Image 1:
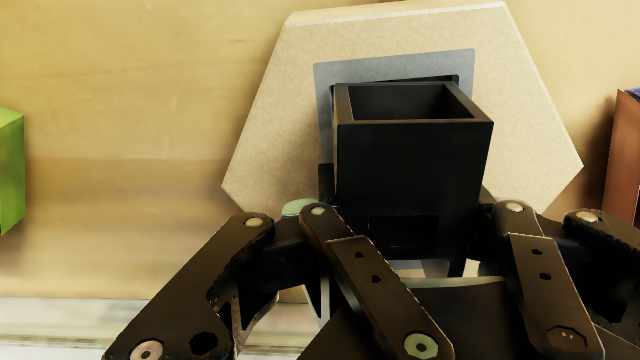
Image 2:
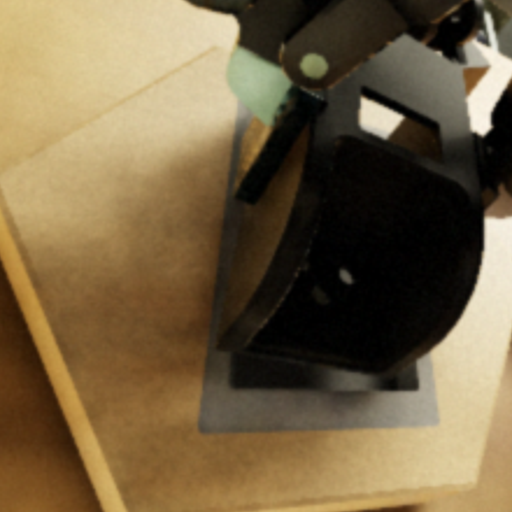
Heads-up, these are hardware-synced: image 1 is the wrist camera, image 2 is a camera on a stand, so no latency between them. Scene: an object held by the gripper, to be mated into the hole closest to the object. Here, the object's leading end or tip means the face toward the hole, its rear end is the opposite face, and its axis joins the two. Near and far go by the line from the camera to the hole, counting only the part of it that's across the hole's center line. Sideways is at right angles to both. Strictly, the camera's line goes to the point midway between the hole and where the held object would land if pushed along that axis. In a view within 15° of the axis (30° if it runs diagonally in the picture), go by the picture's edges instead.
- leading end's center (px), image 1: (386, 177)
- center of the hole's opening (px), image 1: (394, 177)
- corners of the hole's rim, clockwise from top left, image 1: (328, 84), (459, 74), (448, 253), (344, 257)
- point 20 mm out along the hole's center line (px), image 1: (398, 203)
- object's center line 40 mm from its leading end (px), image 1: (403, 234)
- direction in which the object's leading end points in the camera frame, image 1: [-0.01, -0.48, 0.88]
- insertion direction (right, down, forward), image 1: [0.06, -0.50, 0.87]
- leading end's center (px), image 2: (324, 226)
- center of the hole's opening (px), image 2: (331, 240)
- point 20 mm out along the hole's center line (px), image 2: (361, 203)
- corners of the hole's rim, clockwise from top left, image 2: (255, 109), (392, 151), (419, 392), (228, 388)
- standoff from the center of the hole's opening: 3.2 mm
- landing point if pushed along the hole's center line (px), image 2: (319, 231)
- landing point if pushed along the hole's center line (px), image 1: (386, 173)
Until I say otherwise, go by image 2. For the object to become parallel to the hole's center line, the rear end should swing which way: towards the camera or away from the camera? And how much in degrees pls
towards, 3°
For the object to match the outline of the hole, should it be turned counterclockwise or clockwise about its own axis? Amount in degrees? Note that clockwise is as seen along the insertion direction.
counterclockwise, 5°
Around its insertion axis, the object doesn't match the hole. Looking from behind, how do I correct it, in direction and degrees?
Counter-clockwise by 5°
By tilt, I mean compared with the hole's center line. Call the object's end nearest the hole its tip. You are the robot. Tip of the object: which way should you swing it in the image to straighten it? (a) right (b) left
a
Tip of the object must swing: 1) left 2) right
2
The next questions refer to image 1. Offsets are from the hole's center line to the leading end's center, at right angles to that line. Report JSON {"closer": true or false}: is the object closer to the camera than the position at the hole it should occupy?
{"closer": true}
